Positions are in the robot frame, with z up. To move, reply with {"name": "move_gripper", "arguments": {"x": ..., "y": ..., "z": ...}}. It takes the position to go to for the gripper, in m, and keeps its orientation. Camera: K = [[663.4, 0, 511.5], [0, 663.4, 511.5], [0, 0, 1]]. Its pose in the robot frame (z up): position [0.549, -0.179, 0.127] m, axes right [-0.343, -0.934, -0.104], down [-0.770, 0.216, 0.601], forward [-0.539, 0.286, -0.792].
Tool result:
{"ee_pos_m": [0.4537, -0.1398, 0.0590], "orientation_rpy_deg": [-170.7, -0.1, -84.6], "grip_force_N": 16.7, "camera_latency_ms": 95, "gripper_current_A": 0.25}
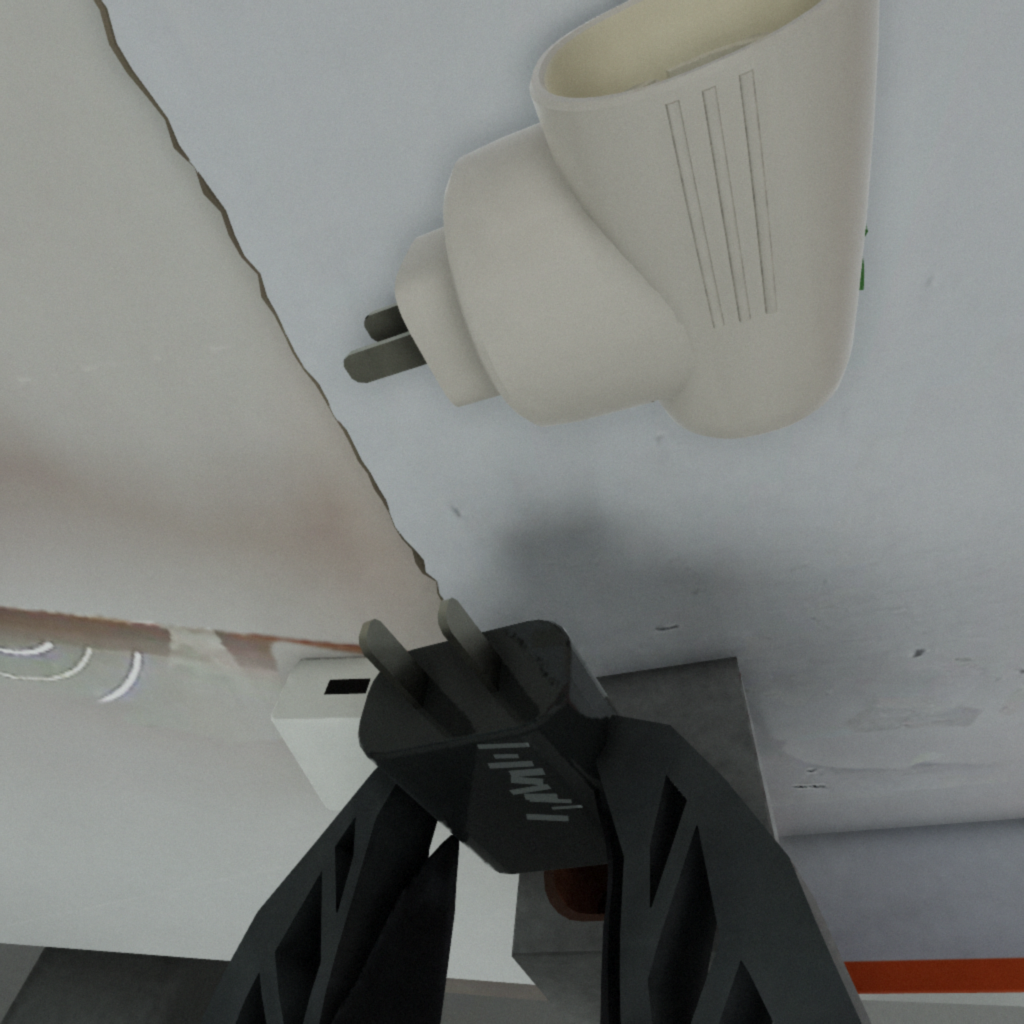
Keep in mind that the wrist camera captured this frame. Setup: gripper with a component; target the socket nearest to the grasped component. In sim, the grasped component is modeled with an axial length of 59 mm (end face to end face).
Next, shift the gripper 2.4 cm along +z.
{"name": "move_gripper", "arguments": {"x": 0.4537, "y": -0.1398, "z": 0.0830}}
